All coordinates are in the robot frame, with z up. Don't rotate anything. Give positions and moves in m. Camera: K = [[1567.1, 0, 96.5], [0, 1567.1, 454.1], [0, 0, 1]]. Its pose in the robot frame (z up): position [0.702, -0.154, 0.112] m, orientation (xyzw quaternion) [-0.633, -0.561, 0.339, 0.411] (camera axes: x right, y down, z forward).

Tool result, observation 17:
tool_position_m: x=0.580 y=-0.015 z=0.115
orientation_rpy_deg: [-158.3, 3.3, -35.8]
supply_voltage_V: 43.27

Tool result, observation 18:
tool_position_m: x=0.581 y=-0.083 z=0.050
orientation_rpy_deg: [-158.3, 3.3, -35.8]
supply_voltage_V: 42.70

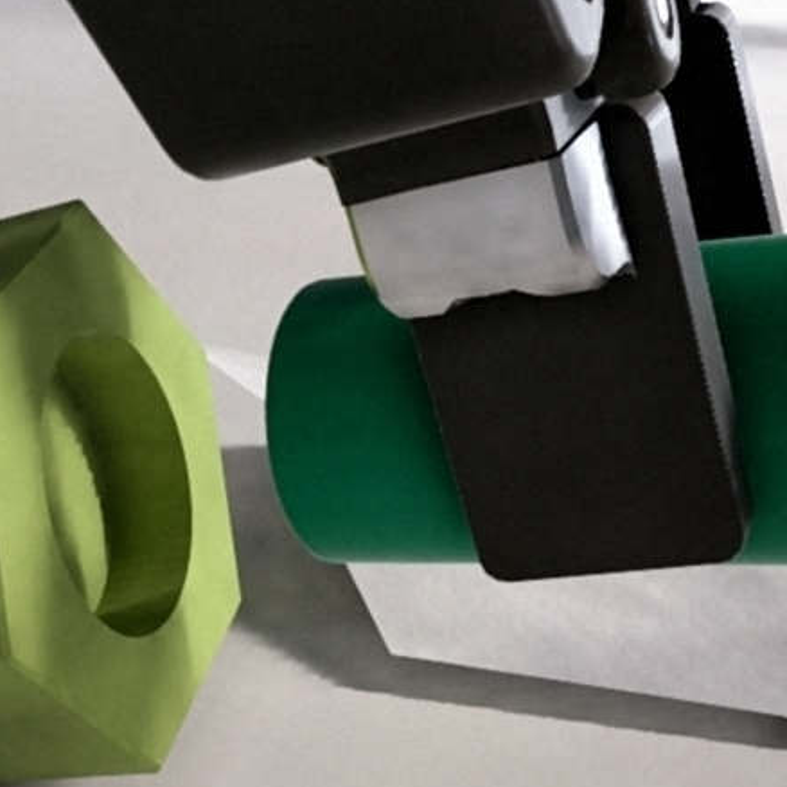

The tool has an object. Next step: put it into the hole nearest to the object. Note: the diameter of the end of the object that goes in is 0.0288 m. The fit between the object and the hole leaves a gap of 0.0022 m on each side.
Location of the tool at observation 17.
x=0.580 y=-0.015 z=0.115
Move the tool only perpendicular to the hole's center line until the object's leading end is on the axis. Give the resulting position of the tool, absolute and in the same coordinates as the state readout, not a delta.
x=0.585 y=-0.084 z=0.048
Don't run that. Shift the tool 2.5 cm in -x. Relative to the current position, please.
x=-0.025 y=0.000 z=0.000
